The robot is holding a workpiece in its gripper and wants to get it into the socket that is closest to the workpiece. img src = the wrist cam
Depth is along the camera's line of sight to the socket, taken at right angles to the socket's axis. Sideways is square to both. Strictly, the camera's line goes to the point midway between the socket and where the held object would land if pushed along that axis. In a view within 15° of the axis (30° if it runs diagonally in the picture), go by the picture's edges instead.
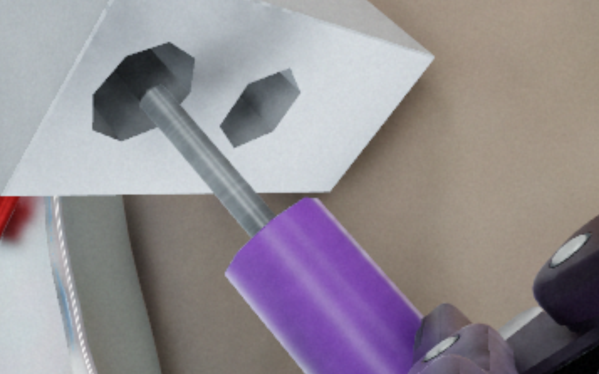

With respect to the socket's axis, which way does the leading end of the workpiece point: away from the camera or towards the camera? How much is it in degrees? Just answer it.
12° towards

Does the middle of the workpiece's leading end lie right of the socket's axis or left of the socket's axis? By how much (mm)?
0.8 mm right

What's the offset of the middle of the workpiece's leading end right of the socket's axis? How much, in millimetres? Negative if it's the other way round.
0.8

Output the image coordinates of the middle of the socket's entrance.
(144, 93)

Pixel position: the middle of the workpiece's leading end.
(150, 93)

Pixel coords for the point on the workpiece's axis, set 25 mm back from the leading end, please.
(232, 189)

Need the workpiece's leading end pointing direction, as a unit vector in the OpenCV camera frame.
[-0.63, -0.72, 0.29]

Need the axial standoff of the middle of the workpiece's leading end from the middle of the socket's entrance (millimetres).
1.1

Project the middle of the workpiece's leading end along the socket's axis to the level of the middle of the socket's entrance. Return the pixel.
(146, 90)
